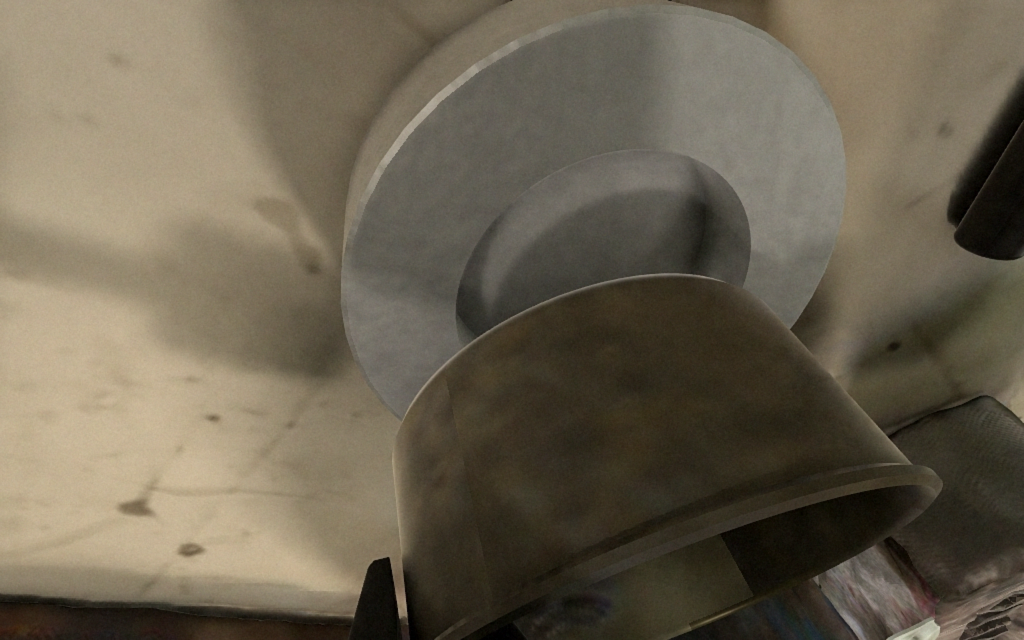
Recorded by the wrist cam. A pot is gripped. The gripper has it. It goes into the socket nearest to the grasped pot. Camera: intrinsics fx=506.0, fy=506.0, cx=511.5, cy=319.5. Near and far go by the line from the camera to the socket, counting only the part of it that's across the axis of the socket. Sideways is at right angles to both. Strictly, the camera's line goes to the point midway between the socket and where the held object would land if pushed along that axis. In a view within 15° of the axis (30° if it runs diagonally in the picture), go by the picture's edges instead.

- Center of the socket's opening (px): (607, 301)
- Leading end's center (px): (585, 409)
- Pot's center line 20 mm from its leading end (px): (624, 499)
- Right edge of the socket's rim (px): (749, 224)
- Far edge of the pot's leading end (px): (627, 464)
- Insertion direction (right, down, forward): [-0.22, -0.60, 0.77]
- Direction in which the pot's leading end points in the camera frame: [-0.27, -0.72, 0.64]
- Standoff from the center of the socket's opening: 34.9 mm
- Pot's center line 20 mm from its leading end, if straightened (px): (622, 491)
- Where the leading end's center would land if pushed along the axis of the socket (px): (540, 311)

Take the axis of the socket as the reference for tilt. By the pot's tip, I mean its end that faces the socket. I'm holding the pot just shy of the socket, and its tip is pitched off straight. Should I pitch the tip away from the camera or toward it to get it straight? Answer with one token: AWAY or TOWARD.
AWAY

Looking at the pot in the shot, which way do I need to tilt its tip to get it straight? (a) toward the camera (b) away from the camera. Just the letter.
b
